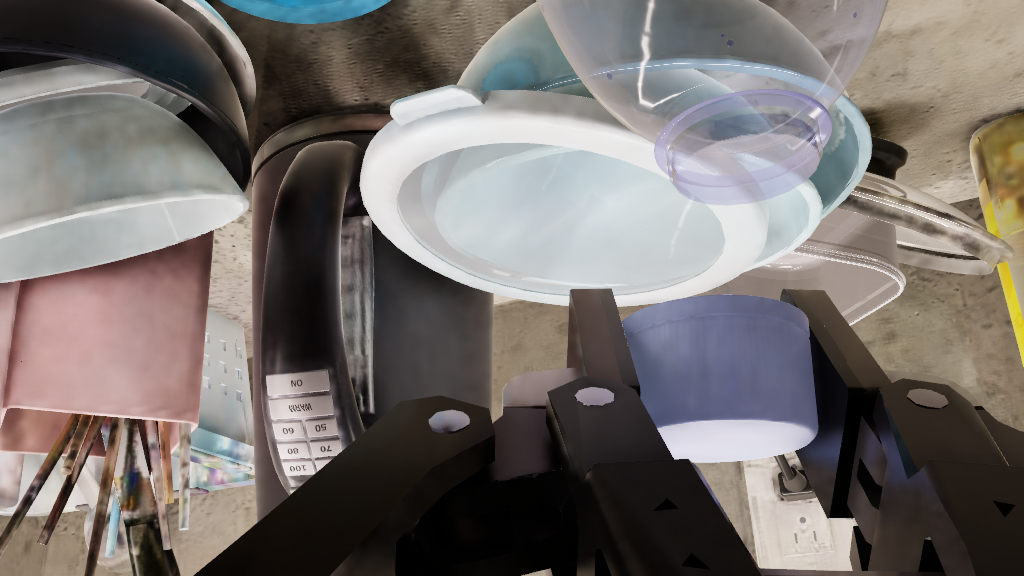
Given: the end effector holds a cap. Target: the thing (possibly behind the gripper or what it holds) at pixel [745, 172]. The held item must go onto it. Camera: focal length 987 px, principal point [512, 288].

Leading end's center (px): [710, 328]
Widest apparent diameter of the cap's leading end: 193 px
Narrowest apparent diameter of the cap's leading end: 64 px
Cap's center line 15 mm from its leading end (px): [717, 420]
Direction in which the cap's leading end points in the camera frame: [0.00, -0.93, 0.38]
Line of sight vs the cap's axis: 71°
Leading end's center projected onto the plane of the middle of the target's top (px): [688, 166]
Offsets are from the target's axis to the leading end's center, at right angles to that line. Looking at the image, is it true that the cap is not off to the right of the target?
Yes
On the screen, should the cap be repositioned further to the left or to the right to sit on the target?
It should be repositioned further to the right.
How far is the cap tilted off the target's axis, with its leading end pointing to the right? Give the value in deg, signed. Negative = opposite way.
3
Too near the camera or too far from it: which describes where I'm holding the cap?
Too near the camera.
